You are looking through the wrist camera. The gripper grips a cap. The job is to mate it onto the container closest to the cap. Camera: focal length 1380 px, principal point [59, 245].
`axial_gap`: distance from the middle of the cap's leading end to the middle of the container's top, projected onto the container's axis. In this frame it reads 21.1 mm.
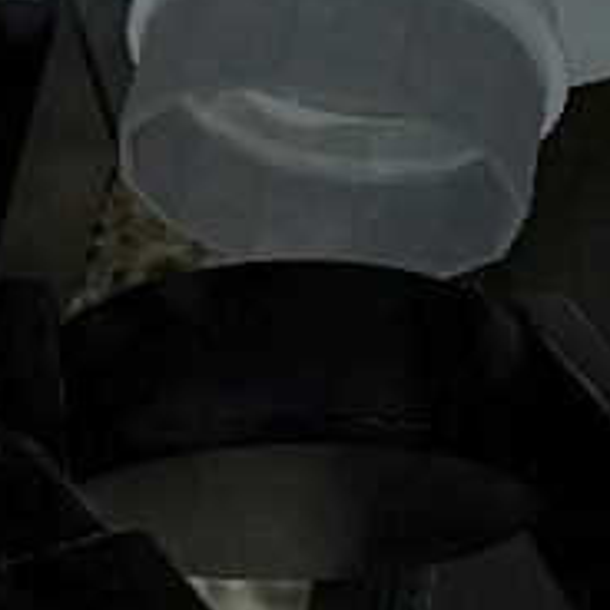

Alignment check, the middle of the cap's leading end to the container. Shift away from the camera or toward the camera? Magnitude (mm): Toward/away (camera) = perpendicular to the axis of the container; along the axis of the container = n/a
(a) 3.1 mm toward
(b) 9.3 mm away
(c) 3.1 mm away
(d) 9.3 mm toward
a
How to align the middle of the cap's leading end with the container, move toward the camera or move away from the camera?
Toward
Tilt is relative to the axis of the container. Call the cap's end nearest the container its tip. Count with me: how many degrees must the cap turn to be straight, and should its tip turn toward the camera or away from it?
2 degrees, toward the camera.
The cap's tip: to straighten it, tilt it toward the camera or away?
Toward, by 2°.
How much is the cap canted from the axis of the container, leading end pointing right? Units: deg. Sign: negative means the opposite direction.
-14
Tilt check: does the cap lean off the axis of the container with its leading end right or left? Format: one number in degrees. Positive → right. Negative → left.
-14
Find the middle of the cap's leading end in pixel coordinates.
[277, 363]
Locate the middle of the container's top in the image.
[313, 194]
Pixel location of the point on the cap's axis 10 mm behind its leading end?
[282, 445]
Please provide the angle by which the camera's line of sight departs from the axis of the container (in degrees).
62
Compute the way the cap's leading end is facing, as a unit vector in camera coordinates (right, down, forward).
[0.02, -0.89, 0.46]
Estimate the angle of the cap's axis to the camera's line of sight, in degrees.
68
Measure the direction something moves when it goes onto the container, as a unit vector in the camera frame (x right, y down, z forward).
[0.25, -0.88, 0.40]
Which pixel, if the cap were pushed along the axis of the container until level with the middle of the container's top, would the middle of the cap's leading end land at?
[309, 206]
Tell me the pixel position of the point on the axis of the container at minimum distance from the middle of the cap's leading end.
[281, 354]
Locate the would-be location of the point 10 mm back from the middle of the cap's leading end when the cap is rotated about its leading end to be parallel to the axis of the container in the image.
[261, 443]
